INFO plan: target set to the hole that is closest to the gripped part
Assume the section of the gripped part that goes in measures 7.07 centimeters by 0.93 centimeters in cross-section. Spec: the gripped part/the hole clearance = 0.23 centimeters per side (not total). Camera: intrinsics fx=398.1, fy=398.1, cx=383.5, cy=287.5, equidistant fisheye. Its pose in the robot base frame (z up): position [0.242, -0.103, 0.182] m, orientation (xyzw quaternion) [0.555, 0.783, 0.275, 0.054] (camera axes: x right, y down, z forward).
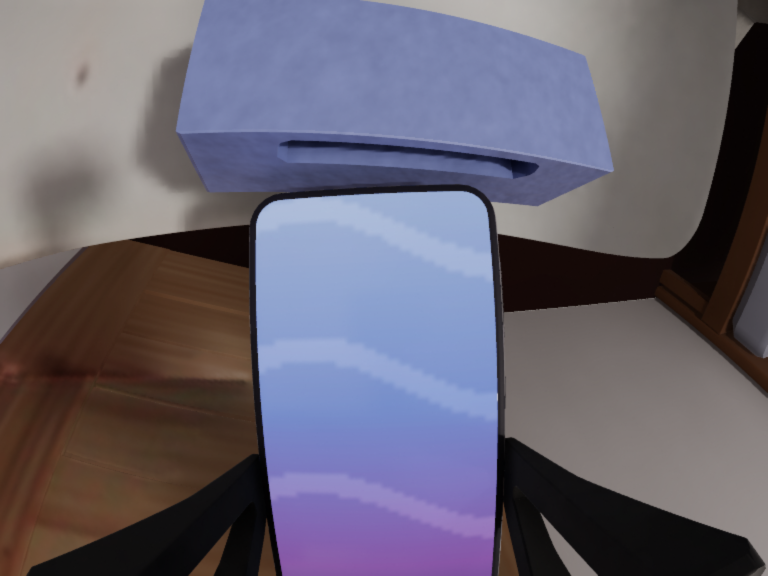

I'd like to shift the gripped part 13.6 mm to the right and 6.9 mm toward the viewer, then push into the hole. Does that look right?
No. Roll the gripped part 15 degrees clockwise, as seen from its rear end. Then make that move, and push it straight in.

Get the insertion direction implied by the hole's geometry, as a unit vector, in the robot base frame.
[-0.79, -0.23, -0.57]

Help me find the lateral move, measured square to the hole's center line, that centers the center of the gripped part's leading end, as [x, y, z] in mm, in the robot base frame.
[-8.8, 8.9, 8.6]

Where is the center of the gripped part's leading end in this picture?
x=371, y=188

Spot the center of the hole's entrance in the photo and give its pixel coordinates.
x=418, y=159

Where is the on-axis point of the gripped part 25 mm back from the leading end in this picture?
x=373, y=275

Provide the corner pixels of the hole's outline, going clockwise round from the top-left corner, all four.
x=277, y=140, x=545, y=164, x=520, y=179, x=277, y=162

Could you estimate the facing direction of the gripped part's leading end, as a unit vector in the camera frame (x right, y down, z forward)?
[-0.04, -1.00, 0.08]

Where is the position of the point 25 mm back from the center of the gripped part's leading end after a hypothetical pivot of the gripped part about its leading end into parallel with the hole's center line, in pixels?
x=373, y=275

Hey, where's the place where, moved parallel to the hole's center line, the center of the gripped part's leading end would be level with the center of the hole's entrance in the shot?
x=370, y=170
